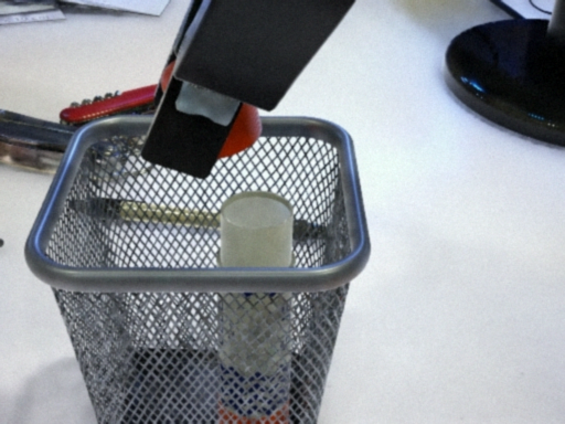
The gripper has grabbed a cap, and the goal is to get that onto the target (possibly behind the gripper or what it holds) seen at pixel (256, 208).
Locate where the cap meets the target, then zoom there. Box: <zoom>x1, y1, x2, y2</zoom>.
<zoom>110, 90, 340, 320</zoom>
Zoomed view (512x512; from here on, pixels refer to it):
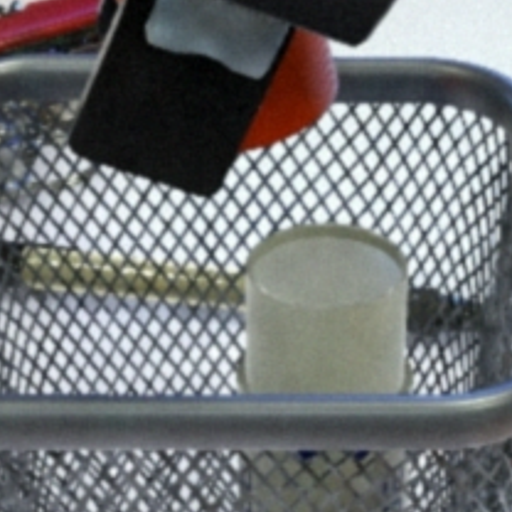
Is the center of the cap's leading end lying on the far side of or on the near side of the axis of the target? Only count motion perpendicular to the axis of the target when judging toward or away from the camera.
Far side
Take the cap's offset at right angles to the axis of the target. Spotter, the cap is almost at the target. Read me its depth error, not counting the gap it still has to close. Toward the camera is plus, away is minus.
-10.9 mm
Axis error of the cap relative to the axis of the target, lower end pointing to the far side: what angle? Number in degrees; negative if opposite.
5
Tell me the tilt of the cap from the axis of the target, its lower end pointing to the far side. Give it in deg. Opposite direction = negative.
5
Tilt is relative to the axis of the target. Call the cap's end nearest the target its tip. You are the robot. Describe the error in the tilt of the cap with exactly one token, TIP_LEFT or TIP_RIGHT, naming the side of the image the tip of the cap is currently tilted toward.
TIP_RIGHT
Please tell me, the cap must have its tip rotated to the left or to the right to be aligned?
To the left.
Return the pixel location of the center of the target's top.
(327, 264)
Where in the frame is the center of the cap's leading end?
(245, 99)
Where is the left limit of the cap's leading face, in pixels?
(152, 115)
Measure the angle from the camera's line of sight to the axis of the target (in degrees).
58
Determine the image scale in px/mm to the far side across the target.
3.7
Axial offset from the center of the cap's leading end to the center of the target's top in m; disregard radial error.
0.0209 m
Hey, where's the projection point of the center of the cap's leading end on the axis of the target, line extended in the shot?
(328, 136)
